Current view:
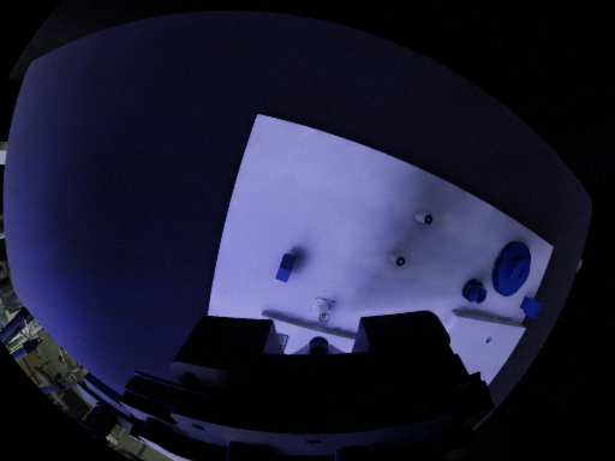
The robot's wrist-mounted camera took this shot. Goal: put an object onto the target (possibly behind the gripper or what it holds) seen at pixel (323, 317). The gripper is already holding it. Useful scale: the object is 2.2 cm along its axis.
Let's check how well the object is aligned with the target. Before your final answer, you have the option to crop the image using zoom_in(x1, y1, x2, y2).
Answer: zoom_in(250, 280, 380, 410)
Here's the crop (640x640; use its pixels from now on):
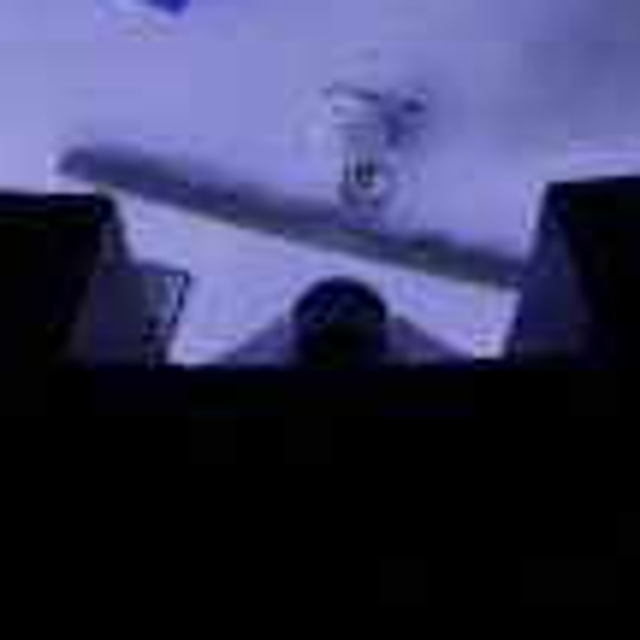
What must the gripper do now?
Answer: Swing the object's tail end 9° away from the viewer, pivoting on its leading end. Move the object 0.0052 m to the right and 0.0074 m toward the viewer. Then guide it straight on.
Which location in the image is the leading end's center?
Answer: (340, 317)
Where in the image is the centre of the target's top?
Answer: (365, 185)
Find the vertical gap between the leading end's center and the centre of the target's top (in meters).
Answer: 0.0262
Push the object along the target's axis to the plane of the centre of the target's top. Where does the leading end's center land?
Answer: (336, 223)
